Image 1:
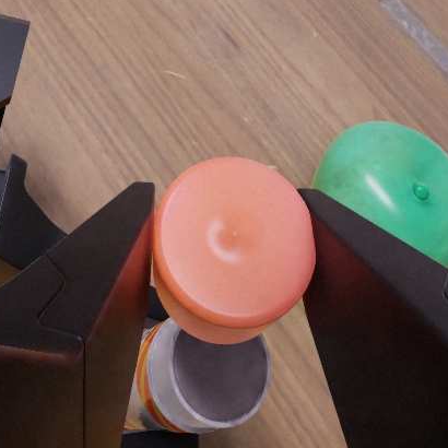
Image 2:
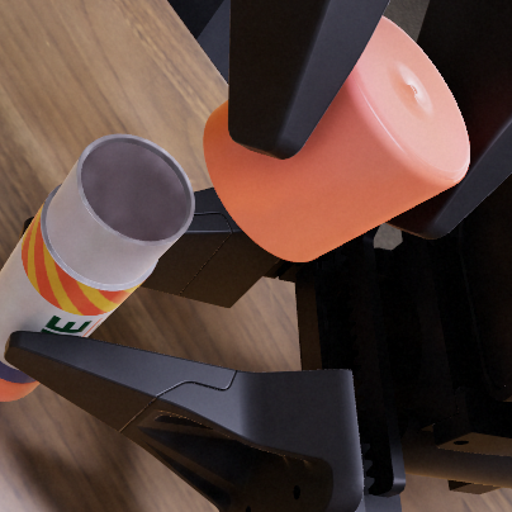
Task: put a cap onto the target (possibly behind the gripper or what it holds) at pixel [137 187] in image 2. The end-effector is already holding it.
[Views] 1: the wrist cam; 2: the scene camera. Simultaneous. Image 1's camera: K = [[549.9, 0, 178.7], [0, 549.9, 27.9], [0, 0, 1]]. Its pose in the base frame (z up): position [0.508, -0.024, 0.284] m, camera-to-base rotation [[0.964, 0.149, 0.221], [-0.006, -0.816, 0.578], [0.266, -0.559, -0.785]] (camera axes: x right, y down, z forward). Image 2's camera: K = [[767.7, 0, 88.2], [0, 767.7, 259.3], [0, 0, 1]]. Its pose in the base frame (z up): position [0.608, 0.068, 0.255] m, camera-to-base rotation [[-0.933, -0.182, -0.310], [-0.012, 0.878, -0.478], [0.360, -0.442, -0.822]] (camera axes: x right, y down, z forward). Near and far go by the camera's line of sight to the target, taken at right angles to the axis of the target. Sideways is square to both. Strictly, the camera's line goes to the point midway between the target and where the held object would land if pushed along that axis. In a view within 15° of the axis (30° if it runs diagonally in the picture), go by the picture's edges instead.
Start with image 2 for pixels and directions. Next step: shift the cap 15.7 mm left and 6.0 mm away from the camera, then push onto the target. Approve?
No. Swing the cap's back end 10.5° left and 9.4° towards the camera, pivoting on its leading end. Then make that move, and push it straight on.
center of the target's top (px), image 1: (221, 361)
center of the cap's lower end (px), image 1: (221, 265)
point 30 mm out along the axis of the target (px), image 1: (274, 347)
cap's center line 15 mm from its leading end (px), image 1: (229, 247)
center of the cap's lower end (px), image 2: (269, 181)
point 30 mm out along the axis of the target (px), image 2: (216, 87)
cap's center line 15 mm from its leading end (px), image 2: (349, 129)
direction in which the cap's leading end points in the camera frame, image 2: [-0.58, 0.40, 0.71]
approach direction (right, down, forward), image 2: [-0.36, 0.44, 0.82]
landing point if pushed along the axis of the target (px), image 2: (183, 262)
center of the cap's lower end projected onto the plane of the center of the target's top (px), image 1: (182, 291)
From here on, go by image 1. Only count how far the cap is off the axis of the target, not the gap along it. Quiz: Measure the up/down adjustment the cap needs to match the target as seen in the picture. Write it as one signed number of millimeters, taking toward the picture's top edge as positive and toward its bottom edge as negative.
-16.5 mm
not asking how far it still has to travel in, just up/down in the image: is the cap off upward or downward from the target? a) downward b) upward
b
